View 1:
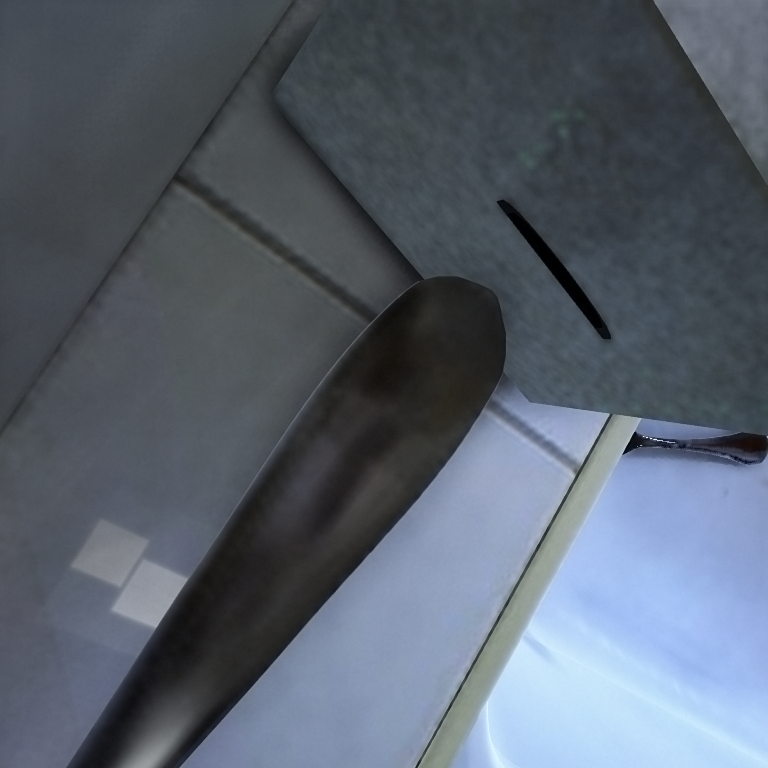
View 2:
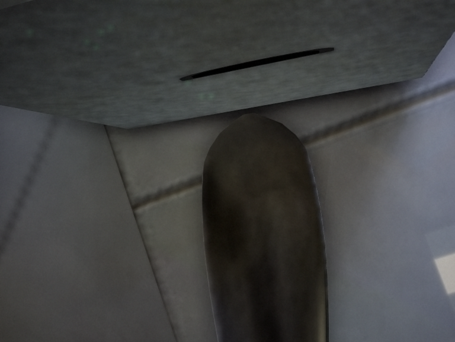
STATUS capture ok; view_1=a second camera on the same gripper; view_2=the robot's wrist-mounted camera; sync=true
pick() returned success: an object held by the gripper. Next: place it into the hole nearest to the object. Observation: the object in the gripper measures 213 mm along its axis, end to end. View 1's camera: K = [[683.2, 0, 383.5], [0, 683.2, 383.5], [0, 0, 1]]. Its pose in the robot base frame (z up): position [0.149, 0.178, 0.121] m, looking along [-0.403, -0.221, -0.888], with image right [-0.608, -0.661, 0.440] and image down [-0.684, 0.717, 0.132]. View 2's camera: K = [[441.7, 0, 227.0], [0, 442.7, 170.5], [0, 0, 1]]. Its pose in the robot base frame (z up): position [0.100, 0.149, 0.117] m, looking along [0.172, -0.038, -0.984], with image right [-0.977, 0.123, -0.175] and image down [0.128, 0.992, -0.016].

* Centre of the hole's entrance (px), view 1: (559, 271)
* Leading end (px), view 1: (490, 293)
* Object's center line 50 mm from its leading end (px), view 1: (267, 576)
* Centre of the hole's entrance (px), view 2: (252, 64)
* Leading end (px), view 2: (247, 114)
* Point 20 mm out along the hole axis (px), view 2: (267, 184)
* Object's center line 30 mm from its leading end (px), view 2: (266, 285)
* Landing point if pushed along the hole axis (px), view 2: (243, 75)
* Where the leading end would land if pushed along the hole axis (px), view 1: (520, 259)
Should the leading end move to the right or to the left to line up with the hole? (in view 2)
Right
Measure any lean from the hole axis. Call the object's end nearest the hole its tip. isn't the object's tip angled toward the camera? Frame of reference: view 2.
no
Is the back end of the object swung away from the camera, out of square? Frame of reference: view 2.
No
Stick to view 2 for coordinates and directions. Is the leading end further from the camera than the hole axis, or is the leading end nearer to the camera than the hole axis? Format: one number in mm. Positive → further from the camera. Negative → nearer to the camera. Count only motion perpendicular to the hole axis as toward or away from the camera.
7
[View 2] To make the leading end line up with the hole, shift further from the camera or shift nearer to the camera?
Nearer
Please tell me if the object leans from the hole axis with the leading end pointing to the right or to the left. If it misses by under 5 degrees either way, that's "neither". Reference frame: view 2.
neither
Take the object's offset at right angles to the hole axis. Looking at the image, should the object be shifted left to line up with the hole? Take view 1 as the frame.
No
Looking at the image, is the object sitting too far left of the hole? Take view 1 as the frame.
Yes
